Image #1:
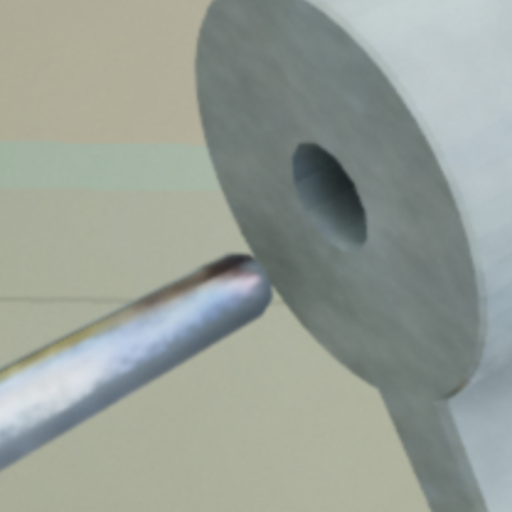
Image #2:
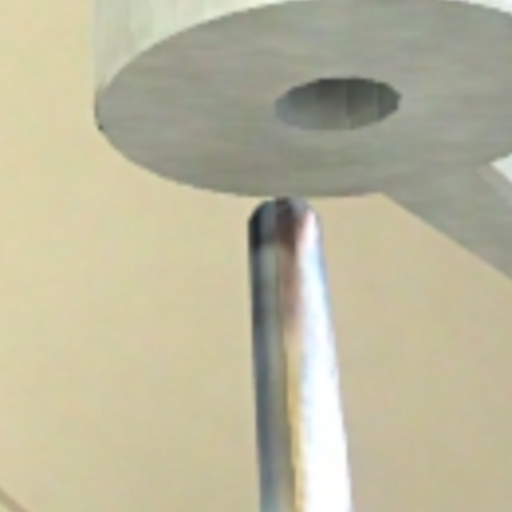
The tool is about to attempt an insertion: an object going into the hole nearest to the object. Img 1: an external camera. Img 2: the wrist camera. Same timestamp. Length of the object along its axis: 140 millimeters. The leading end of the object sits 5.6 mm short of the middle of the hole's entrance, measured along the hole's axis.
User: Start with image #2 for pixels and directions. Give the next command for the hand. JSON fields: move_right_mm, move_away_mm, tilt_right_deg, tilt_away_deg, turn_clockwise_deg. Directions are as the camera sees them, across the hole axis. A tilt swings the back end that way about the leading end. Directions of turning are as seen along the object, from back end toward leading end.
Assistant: {"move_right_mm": 5.8, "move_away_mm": -9.3, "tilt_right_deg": 0, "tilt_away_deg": 0, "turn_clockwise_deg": 0}
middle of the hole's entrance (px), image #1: (329, 197)
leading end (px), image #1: (260, 276)
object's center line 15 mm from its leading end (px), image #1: (131, 346)
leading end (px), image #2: (282, 204)
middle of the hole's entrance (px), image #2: (336, 104)
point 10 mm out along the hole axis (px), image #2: (345, 205)
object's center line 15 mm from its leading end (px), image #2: (293, 354)
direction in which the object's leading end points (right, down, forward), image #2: [-0.04, -0.92, 0.39]
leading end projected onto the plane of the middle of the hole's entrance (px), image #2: (278, 150)
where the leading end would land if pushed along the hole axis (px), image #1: (305, 251)
